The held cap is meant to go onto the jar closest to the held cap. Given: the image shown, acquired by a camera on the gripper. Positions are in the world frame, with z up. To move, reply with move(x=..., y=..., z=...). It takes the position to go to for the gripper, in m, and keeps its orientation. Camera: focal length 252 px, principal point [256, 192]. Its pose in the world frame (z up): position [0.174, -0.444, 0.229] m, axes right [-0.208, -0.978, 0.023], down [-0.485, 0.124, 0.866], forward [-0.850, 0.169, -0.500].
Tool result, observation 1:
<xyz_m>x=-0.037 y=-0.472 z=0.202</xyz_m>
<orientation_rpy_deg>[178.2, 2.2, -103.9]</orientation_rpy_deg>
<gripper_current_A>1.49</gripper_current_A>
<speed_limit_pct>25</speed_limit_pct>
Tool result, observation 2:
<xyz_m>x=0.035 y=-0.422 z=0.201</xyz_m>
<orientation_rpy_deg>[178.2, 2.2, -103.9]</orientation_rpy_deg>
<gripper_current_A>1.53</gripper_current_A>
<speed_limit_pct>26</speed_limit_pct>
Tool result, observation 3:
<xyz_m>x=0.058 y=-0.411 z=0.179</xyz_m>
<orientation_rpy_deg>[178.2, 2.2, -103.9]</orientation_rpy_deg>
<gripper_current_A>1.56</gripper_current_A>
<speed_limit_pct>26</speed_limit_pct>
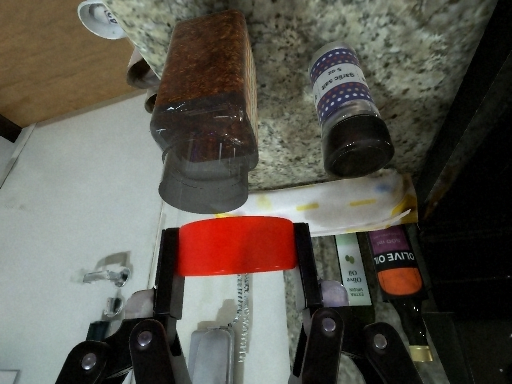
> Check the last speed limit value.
26%
